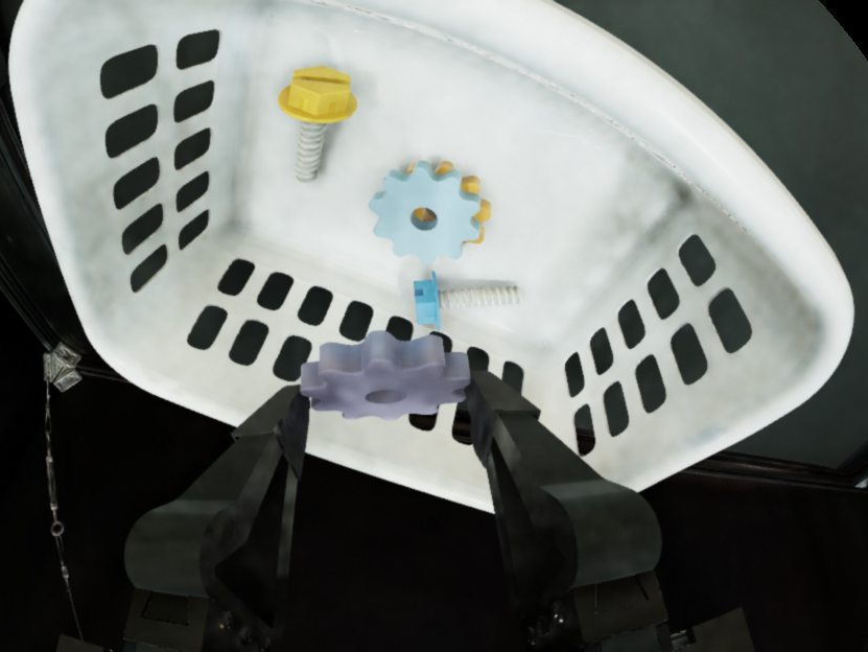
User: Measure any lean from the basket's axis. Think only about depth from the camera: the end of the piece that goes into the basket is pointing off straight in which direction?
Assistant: Toward the camera
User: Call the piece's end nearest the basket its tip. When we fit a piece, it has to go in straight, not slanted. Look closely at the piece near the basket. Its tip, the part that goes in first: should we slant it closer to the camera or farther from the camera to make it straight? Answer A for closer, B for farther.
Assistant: B
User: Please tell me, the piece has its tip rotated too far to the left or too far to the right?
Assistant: Too far to the left.
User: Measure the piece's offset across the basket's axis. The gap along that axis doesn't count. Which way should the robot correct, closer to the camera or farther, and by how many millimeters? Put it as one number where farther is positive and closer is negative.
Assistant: -10.8 mm
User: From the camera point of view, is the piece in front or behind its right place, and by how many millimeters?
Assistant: Behind, 10.8 mm
